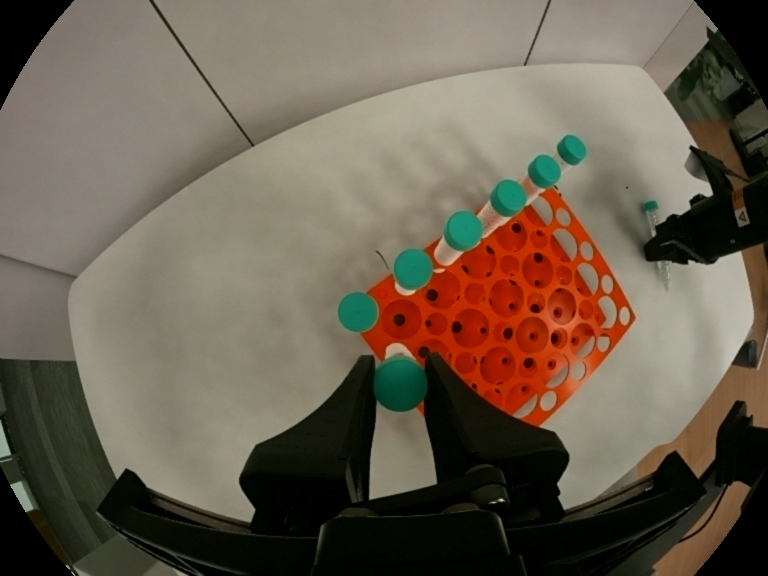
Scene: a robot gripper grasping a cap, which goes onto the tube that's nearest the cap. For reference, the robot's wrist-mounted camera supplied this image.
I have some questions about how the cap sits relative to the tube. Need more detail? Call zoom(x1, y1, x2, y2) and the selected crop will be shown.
zoom(350, 320, 460, 430)
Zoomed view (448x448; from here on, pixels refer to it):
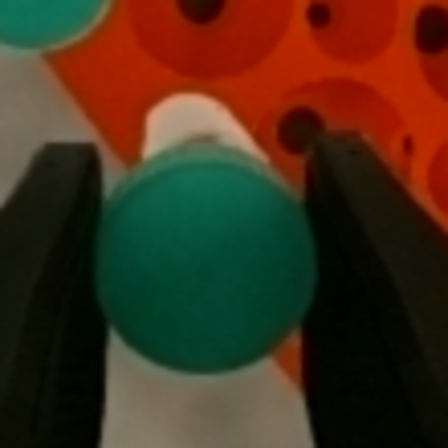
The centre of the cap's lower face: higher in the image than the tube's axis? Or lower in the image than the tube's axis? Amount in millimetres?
lower, 0.4 mm
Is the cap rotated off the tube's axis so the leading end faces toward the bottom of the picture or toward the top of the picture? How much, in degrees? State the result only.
0°
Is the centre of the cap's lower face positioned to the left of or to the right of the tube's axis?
left
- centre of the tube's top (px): (209, 195)
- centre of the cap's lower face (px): (203, 248)
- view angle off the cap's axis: 12°
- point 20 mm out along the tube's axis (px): (215, 224)
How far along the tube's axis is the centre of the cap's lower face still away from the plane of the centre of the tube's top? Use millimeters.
Can't tell exactly from nearly end-on: probably 26 to 42 mm. A side view would settle it.
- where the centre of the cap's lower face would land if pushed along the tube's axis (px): (195, 198)
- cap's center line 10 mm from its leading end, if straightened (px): (206, 270)
